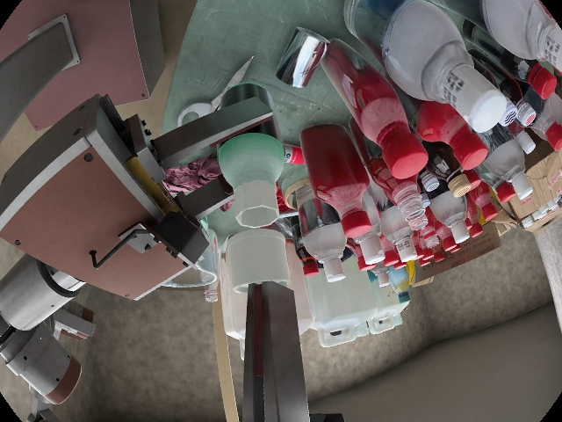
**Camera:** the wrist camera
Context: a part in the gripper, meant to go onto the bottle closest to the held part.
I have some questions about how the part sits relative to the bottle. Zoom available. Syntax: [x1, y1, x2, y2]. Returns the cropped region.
[180, 170, 310, 300]
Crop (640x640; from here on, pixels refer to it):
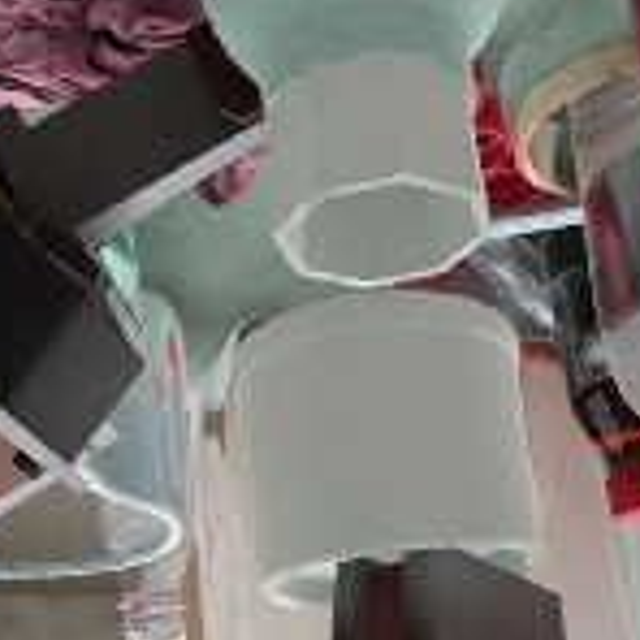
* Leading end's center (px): [372, 347]
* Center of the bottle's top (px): [384, 235]
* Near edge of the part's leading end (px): [363, 283]
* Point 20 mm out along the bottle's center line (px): [404, 398]
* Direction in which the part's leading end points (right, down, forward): [-0.16, -0.85, 0.50]
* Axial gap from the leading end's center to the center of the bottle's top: 13.7 mm
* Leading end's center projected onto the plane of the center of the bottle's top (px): [360, 238]
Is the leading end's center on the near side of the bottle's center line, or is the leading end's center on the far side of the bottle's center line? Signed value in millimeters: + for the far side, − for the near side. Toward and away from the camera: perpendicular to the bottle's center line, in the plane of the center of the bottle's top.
-0.1
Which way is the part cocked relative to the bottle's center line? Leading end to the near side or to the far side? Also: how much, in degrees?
0°
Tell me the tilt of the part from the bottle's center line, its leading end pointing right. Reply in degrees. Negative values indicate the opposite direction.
0
